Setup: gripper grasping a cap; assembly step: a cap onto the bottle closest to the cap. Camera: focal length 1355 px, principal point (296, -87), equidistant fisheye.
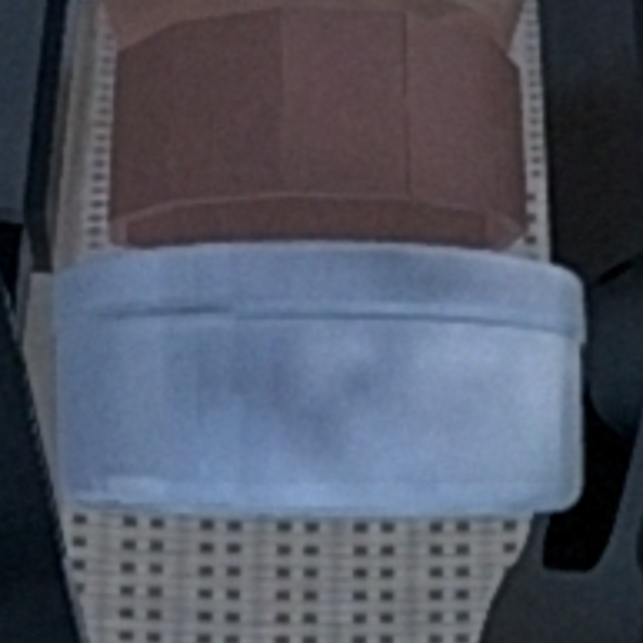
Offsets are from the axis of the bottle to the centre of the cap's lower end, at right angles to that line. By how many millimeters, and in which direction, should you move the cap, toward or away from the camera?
6 mm away from the camera
